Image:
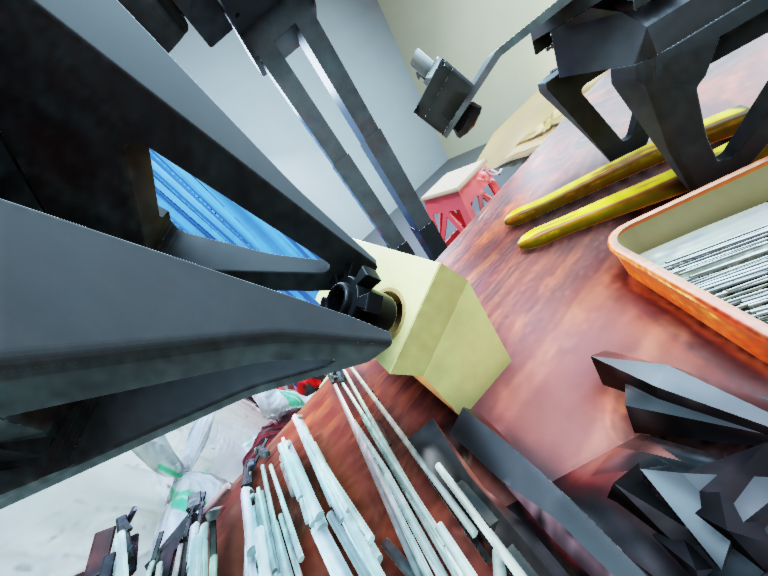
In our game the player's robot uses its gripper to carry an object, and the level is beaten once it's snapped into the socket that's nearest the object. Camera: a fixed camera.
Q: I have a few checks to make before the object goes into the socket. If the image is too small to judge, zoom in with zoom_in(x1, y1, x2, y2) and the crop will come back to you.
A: zoom_in(300, 240, 430, 370)
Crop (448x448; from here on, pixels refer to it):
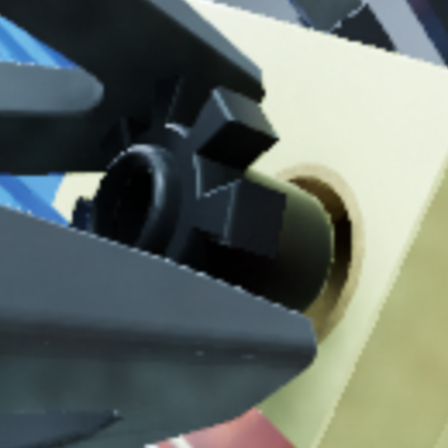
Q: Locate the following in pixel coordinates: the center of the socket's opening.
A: [288, 258]
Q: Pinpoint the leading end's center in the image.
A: [289, 258]
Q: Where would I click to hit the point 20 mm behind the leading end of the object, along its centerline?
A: [118, 209]
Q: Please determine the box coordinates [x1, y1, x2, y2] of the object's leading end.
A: [244, 192, 339, 327]
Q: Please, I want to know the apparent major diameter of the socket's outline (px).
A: 173 px
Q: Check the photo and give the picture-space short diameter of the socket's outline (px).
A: 116 px
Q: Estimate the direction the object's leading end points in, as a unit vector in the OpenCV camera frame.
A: [0.72, 0.28, 0.63]
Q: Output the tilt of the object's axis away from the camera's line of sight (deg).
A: 49 degrees
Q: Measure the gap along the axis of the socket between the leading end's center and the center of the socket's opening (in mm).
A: 3 mm
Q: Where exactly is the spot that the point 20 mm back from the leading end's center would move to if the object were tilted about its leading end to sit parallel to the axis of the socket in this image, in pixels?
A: [121, 208]
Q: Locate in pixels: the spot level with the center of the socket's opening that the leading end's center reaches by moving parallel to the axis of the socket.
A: [307, 264]
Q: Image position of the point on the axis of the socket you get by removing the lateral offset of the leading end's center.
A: [270, 253]
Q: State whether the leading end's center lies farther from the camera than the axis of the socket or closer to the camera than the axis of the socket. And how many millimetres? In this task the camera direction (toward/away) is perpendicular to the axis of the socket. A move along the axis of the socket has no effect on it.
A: closer, 3 mm
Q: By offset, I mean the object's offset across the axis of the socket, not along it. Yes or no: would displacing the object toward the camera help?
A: No
